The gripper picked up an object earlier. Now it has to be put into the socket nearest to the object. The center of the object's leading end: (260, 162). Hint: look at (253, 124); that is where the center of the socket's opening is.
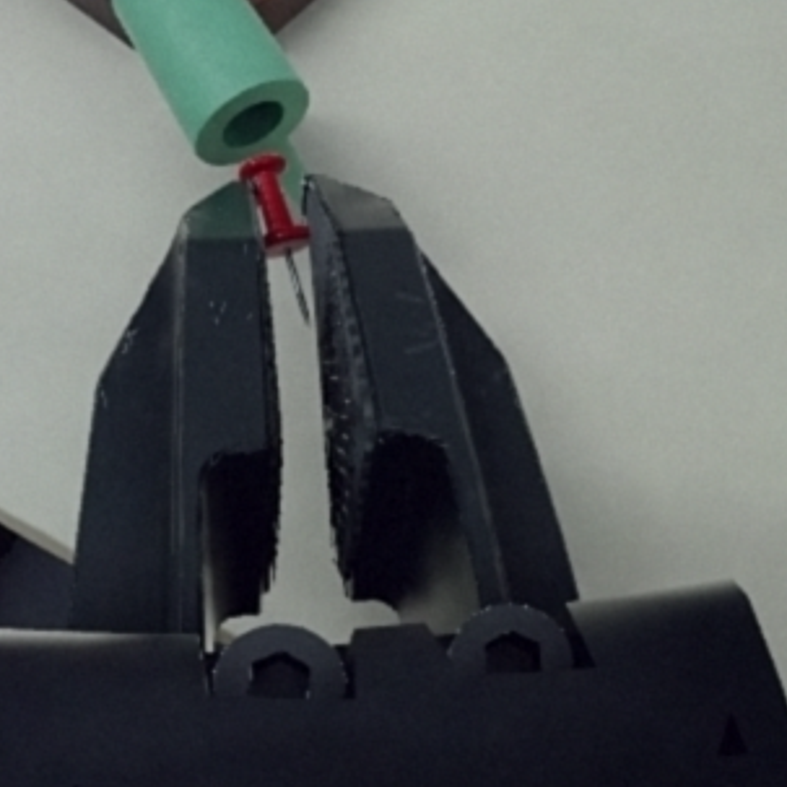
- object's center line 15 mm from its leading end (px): (291, 264)
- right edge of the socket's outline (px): (283, 106)
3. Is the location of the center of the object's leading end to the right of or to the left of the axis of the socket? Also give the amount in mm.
1.9 mm left
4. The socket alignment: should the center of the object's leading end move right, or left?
right
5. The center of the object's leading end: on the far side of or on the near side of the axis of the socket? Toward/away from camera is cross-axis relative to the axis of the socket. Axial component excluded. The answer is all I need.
far side
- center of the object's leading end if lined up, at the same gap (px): (269, 150)
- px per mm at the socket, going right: 7.3
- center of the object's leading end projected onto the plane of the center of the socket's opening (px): (244, 136)
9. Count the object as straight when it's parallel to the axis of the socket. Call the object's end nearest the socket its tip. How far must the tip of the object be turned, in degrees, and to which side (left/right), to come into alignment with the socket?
13 degrees, left
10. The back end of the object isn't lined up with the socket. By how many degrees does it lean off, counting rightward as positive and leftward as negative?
-13°
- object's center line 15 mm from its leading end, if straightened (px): (314, 252)
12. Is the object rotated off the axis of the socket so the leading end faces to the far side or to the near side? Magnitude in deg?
3° to the near side
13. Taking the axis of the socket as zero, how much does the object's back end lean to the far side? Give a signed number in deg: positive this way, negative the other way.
3
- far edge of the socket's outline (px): (262, 139)
